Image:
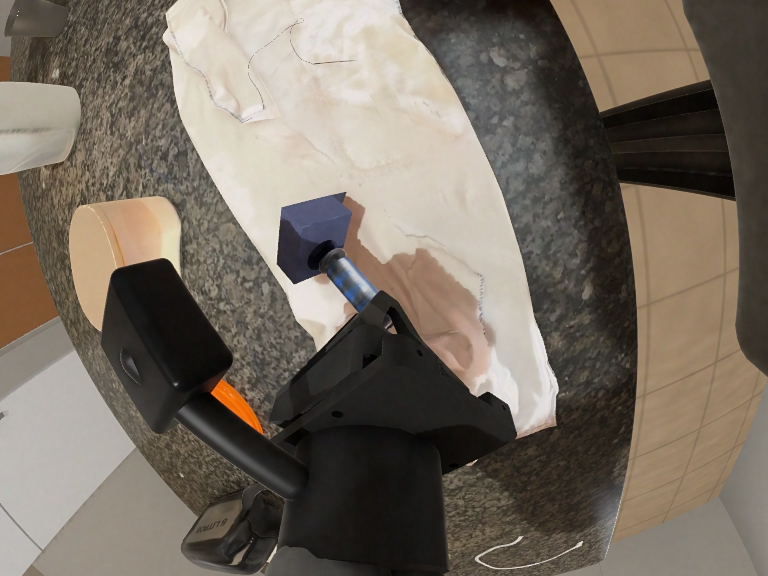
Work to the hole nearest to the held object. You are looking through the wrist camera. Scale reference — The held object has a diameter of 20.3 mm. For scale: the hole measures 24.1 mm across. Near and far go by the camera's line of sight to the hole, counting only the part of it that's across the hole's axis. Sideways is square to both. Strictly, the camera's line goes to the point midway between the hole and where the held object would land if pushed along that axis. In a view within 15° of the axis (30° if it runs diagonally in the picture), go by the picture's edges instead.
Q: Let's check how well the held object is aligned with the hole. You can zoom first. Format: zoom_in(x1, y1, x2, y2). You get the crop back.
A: zoom_in(270, 210, 410, 350)
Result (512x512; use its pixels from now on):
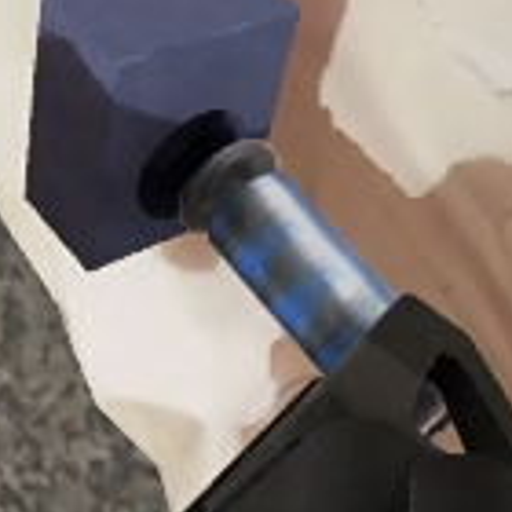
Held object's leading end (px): (221, 178)
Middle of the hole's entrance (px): (192, 165)
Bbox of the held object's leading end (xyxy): [175, 135, 266, 219]
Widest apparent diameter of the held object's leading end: 115 px
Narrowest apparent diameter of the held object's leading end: 46 px
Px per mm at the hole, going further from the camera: 3.1
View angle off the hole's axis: 56°
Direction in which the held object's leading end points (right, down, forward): [-0.66, -0.72, 0.23]
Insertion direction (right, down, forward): [-0.67, -0.64, 0.38]
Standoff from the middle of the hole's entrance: 4.8 mm
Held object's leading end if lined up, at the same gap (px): (208, 181)
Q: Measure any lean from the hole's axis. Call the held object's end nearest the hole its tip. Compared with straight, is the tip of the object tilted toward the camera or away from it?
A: The tip is tilted 9° toward the camera.
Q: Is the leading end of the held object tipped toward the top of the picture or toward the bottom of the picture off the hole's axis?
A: Up
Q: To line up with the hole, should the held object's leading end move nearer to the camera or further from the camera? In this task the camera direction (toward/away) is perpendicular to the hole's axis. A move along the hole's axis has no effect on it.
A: Nearer
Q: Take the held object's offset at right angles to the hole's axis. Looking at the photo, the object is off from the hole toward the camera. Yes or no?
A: No
